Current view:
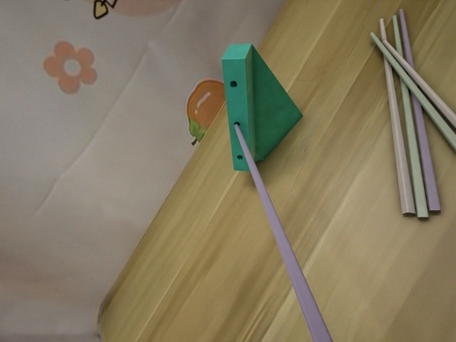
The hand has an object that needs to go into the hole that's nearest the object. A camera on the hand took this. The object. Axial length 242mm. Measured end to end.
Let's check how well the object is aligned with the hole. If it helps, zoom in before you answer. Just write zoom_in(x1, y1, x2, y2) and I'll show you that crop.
zoom_in(190, 80, 290, 180)
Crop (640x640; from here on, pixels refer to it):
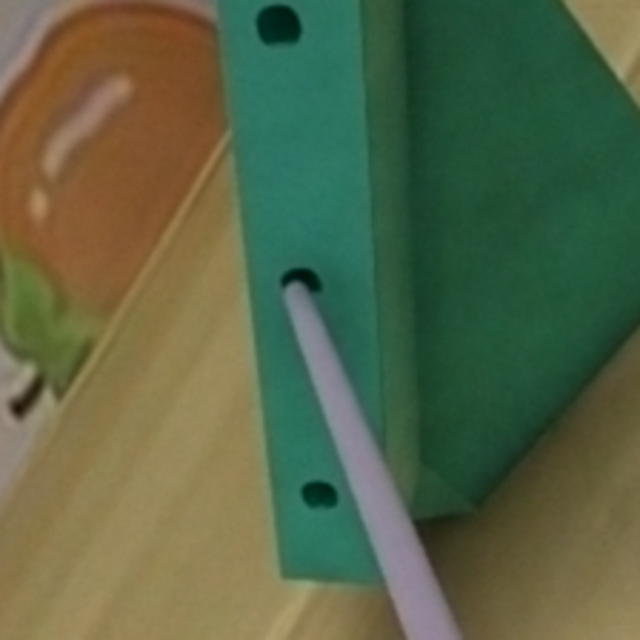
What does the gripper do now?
Swing the object's back end 17° to the left and 14° further from the camera, pivoting on its leading end. Then guide it straight in.
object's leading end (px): (295, 292)
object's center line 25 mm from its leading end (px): (325, 365)
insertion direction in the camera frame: [0.20, -0.67, 0.71]
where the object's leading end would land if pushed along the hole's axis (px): (297, 284)
